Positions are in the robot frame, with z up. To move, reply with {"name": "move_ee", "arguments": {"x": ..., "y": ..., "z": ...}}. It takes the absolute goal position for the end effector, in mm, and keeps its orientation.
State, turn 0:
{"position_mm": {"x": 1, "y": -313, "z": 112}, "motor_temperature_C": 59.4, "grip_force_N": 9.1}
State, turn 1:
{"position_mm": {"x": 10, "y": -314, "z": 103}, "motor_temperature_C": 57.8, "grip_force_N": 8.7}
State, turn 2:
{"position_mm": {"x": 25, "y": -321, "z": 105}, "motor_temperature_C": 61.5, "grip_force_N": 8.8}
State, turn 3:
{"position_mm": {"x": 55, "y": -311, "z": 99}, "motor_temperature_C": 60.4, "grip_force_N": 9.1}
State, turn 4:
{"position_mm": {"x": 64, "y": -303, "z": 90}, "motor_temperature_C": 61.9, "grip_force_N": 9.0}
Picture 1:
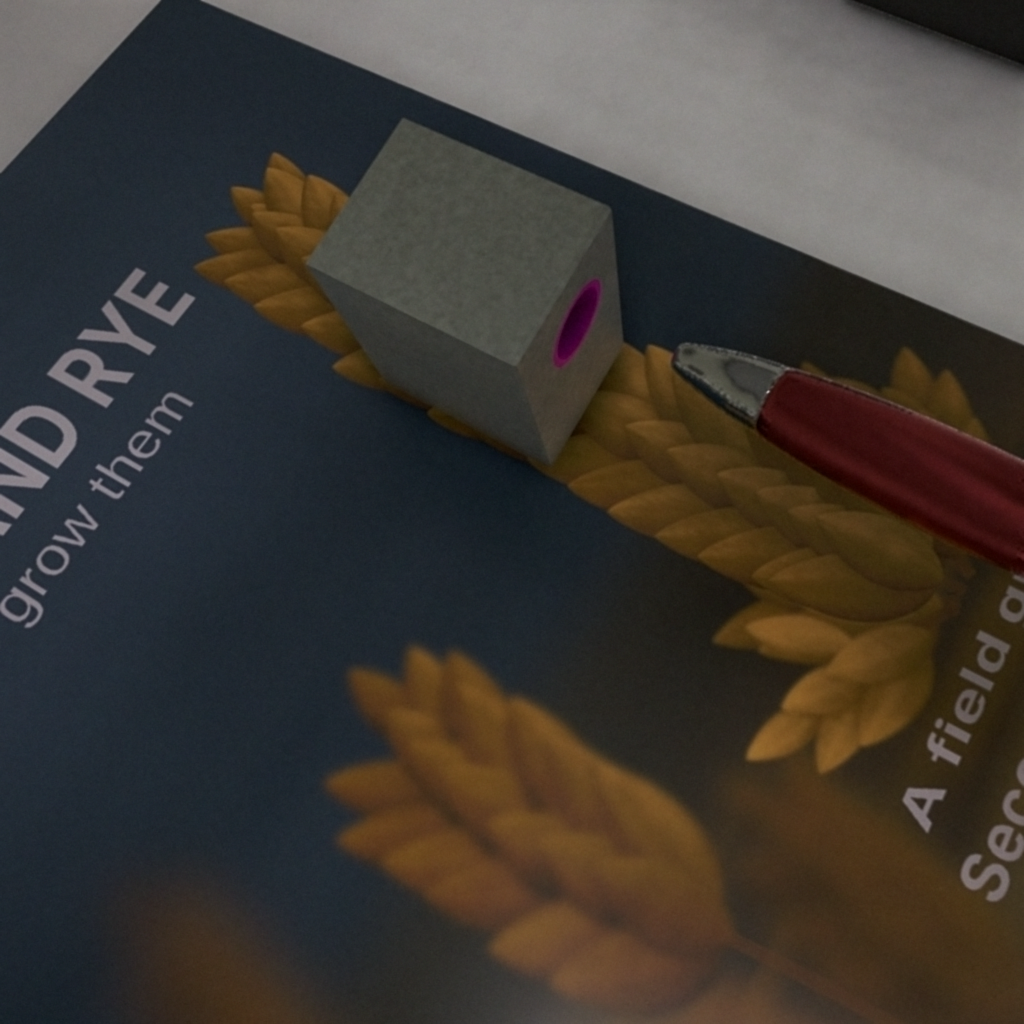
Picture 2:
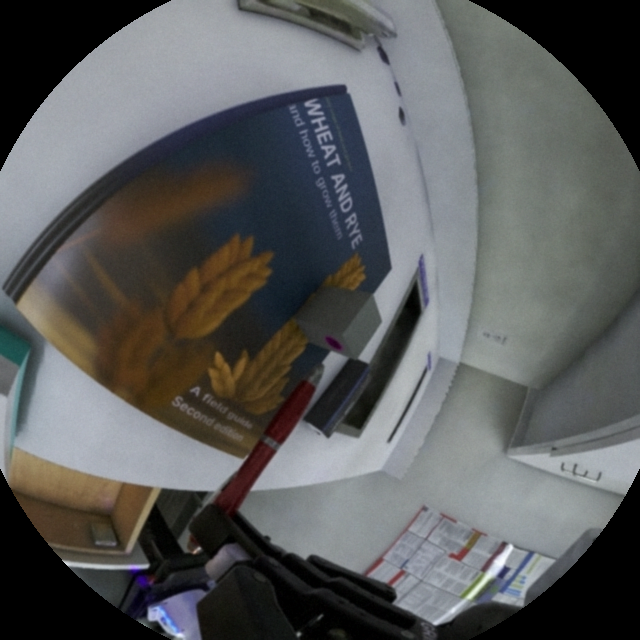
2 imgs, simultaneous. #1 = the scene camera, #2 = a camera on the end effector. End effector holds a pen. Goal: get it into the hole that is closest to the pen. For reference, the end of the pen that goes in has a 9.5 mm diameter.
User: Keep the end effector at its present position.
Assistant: {"name": "move_ee", "arguments": {"x": 64, "y": -303, "z": 90}}

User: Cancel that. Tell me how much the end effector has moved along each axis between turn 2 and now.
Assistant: {"x": 39, "y": 18, "z": -15}
